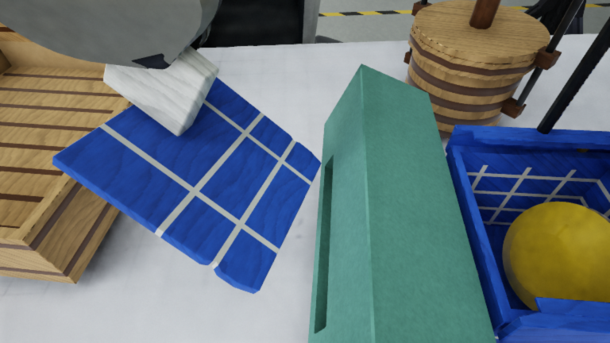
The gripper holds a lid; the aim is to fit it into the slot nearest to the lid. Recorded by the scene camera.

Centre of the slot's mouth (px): [325, 228]
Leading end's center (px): [294, 216]
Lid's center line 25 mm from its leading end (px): [240, 176]
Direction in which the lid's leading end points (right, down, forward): [0.78, 0.61, 0.16]
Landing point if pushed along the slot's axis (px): [327, 226]

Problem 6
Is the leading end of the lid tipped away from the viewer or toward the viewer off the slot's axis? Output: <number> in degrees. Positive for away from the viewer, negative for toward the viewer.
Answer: -1

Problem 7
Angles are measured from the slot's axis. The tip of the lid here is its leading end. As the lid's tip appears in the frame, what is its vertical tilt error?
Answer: Tip tilted down

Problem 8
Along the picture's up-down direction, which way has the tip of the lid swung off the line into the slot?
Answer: Downward

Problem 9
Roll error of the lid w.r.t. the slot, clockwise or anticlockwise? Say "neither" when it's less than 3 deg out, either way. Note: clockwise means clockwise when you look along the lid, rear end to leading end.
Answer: neither

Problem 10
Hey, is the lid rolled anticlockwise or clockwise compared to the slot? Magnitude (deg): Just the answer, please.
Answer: Anticlockwise, 1 deg

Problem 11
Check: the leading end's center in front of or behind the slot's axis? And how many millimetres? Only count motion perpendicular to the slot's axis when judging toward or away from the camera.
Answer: In front, 1.7 mm
